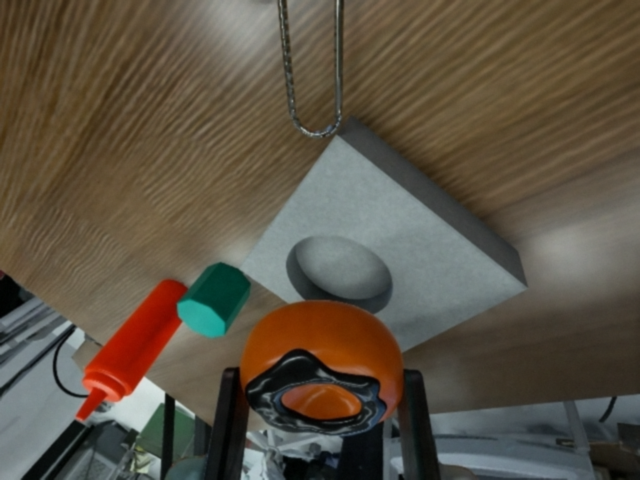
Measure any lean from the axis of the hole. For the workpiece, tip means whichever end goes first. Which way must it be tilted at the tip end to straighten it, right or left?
right
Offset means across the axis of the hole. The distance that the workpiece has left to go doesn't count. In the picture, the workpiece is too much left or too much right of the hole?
Too much right
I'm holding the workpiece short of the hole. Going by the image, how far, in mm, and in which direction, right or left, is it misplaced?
3.8 mm, right
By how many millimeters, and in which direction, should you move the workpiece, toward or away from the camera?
17.6 mm away from the camera
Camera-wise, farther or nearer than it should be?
Nearer
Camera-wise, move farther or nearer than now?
Farther
